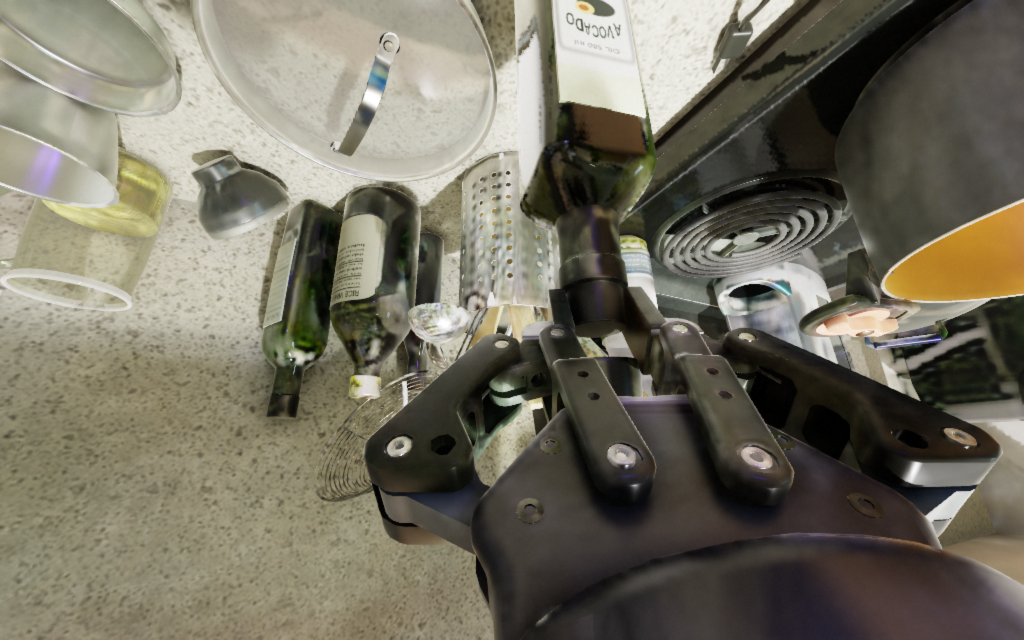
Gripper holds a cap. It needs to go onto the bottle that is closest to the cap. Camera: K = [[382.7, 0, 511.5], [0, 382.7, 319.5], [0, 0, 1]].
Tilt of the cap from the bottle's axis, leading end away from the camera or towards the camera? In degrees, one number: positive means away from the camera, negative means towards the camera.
-6.3

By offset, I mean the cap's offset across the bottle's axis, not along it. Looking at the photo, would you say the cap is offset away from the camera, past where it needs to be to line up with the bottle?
No

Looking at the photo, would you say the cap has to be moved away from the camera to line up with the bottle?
Yes

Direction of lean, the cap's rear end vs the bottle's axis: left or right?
Left
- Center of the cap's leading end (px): (600, 361)
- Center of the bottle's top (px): (597, 329)
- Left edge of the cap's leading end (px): (563, 362)
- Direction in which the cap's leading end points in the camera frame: [-0.01, -0.97, 0.23]
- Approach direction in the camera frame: [-0.02, -0.94, 0.34]
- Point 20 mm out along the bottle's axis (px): (601, 375)
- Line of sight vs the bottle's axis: 72.4 deg
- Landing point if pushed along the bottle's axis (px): (597, 325)
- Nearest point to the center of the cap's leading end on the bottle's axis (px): (600, 364)
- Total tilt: 6.5 deg
